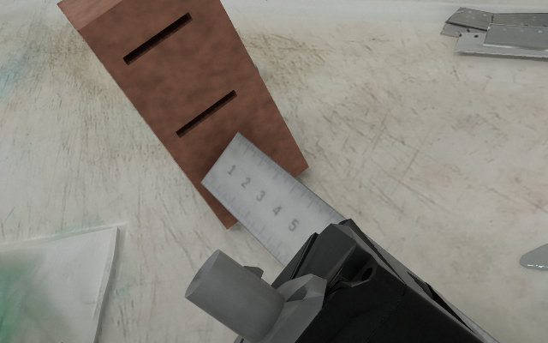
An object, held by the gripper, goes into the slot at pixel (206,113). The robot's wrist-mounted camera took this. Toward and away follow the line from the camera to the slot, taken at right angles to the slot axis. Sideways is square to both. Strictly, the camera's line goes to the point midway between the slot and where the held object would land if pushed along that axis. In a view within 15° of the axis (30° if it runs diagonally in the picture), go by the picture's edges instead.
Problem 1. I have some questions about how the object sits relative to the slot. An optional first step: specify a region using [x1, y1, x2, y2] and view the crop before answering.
[160, 60, 390, 290]
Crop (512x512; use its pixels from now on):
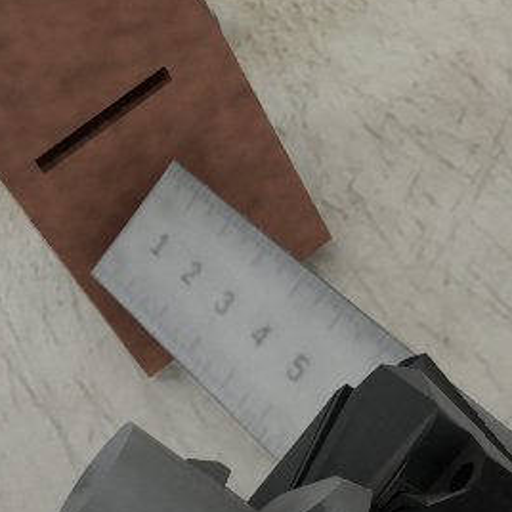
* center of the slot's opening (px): [104, 119]
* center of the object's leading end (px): [133, 217]
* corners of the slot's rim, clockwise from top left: [34, 160], [164, 65], [172, 80], [44, 174]
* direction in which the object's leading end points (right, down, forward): [-0.57, -0.47, 0.67]
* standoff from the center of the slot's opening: 3 mm
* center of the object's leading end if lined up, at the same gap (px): [111, 126]
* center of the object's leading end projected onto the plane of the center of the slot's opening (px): [126, 210]
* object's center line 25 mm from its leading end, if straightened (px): [194, 284]
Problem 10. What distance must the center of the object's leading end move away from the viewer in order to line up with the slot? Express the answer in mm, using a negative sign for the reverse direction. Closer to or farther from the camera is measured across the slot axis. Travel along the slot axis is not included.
-17
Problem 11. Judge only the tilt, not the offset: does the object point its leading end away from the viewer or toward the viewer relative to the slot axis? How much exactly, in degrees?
7° toward
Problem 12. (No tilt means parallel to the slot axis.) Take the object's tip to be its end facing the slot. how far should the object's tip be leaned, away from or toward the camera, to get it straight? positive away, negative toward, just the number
+7°
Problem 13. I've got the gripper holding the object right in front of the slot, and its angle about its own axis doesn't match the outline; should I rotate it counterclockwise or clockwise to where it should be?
Rotate it 19° clockwise.
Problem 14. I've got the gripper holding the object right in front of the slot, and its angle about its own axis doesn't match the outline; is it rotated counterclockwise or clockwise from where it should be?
It's rotated 19° counterclockwise from where it should be.
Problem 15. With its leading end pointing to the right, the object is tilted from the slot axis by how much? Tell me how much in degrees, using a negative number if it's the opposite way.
-3
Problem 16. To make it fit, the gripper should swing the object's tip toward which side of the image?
Right
